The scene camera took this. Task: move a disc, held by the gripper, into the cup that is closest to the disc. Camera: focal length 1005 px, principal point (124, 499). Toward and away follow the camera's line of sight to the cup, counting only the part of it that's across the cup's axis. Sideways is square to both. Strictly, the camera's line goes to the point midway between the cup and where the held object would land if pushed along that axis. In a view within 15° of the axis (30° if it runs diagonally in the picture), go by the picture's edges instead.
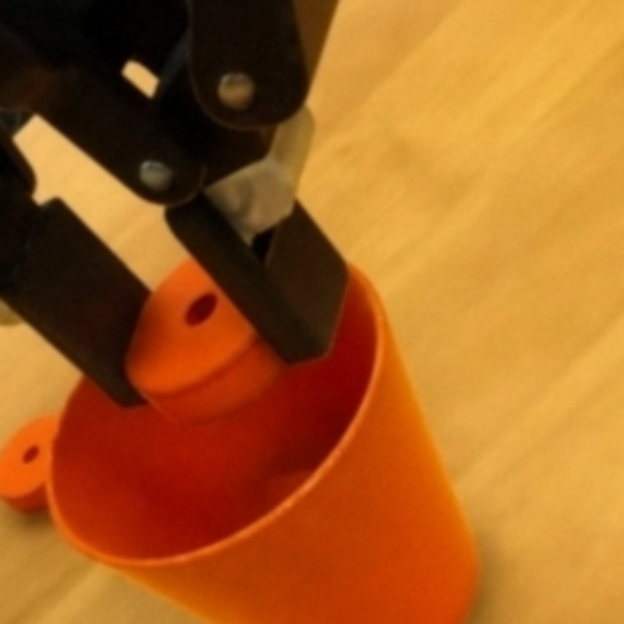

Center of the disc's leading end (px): (234, 343)
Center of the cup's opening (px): (199, 395)
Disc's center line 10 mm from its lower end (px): (201, 310)
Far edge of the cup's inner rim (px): (137, 315)
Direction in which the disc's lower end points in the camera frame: [0.64, 0.51, 0.58]
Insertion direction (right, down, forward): [0.57, 0.53, 0.64]
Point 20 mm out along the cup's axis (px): (144, 332)
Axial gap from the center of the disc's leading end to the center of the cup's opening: 12 mm
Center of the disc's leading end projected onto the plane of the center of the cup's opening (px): (264, 382)
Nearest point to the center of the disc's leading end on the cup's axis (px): (167, 359)
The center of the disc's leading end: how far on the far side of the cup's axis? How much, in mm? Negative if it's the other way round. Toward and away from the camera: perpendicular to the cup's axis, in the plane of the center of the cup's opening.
-10
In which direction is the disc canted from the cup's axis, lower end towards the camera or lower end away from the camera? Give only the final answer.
Towards
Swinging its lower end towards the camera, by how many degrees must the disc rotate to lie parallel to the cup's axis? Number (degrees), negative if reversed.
-3
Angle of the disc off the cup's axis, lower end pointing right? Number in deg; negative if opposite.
5
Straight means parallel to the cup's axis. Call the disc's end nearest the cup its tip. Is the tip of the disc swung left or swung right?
It's swung right.
